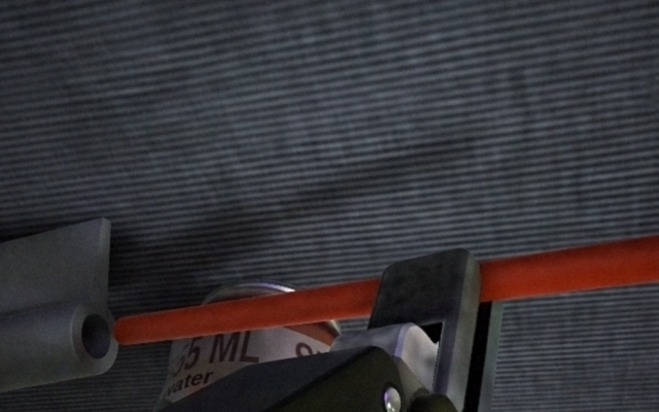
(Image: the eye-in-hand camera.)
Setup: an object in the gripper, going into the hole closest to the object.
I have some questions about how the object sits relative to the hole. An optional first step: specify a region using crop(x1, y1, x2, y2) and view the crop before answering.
crop(40, 232, 220, 412)
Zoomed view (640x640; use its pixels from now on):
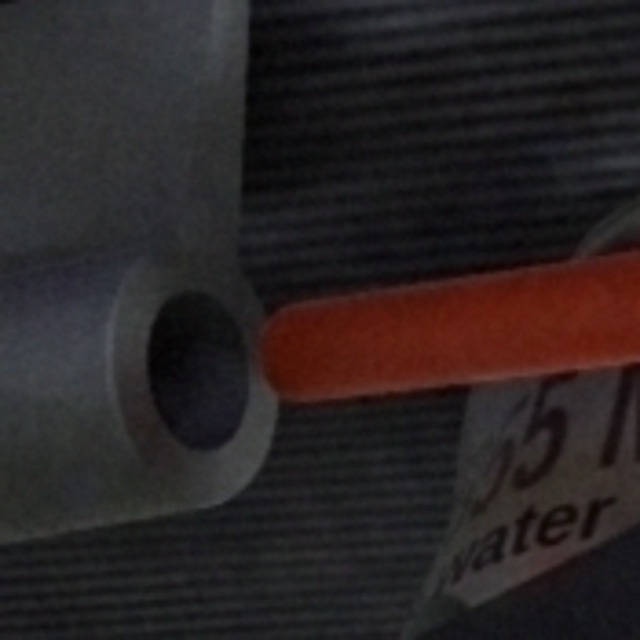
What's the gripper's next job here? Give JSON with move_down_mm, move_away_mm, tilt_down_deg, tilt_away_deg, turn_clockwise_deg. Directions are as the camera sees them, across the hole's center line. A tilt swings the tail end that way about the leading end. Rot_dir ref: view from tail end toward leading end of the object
{"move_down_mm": -0.2, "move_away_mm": -2.2, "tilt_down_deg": -2, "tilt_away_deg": 18, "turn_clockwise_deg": 0}
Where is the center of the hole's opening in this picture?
[199, 370]
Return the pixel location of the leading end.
[297, 352]
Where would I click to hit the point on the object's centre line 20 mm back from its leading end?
[451, 331]
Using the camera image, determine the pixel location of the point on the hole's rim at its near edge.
[148, 380]
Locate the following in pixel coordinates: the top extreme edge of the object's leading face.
[290, 304]
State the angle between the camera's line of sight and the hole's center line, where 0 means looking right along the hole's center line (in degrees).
54
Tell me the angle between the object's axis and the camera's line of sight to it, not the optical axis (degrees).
38
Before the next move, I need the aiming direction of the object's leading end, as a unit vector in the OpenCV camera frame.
[-0.80, 0.19, 0.57]
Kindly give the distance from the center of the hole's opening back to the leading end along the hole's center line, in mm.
8.5
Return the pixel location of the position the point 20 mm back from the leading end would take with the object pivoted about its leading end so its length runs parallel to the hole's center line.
[499, 313]
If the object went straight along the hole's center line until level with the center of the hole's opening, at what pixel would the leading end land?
[215, 368]
